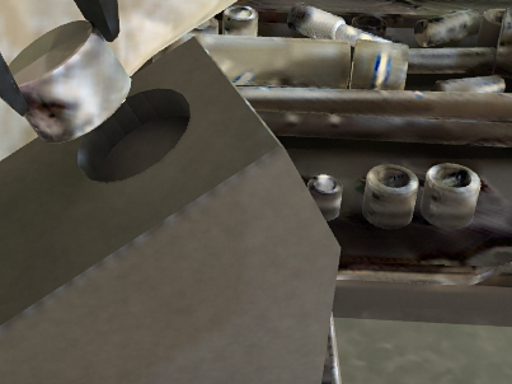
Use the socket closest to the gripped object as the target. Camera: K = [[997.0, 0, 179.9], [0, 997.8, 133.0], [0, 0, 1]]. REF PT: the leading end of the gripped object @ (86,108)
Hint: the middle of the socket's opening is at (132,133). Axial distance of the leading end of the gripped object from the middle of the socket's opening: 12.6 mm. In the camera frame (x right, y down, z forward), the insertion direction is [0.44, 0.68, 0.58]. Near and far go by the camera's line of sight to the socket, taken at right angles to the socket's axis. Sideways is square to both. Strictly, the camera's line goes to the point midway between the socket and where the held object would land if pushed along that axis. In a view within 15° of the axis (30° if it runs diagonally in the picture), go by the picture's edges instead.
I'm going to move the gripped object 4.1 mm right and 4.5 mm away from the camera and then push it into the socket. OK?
No. Tilt the gripped object's rear end 8 degrees toward the camera, pivoting on its leading end. Then make that move, and push it straight in.

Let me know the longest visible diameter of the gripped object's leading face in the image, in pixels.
107 px

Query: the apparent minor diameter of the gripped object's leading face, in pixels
43 px

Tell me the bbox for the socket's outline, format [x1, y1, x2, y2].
[77, 88, 190, 181]

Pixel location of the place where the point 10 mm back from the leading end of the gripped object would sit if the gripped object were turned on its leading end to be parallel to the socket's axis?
(55,65)

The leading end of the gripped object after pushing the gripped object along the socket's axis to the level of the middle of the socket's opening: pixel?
(121,158)
